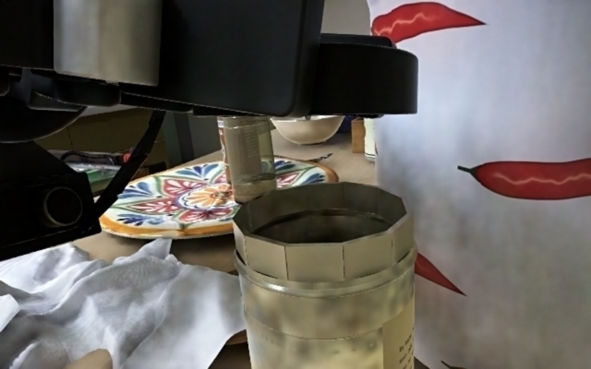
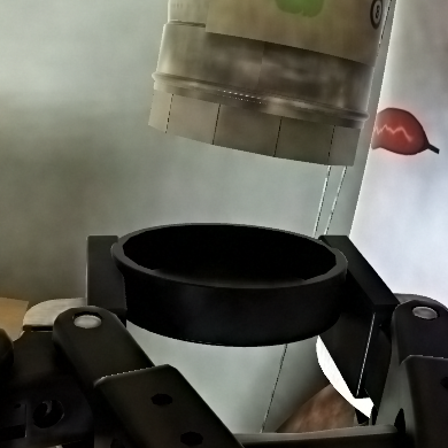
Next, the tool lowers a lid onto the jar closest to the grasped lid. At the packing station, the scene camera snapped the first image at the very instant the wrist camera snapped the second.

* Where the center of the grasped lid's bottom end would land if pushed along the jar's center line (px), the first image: [311, 208]
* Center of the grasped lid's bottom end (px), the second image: [229, 250]
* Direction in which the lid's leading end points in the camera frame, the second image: [0.02, -0.98, -0.22]
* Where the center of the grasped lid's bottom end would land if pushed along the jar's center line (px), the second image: [250, 143]
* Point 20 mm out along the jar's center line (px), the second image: [234, 234]
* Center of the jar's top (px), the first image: [321, 207]
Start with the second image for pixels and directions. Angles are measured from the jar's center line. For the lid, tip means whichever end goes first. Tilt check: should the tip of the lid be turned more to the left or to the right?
right
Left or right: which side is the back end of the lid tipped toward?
Right
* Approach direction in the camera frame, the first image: [0.08, 0.95, 0.29]
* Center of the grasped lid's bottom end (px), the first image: [304, 115]
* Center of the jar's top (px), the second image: [252, 142]
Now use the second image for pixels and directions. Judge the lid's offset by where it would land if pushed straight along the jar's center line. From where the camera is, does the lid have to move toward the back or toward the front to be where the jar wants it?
back
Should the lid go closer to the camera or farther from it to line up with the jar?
Farther
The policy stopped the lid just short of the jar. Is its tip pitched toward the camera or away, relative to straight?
Its tip is pitched toward the camera.
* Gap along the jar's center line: 23.1 mm
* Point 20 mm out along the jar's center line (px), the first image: [315, 127]
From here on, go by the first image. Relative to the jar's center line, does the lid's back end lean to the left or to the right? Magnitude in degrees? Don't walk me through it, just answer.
4 deg right
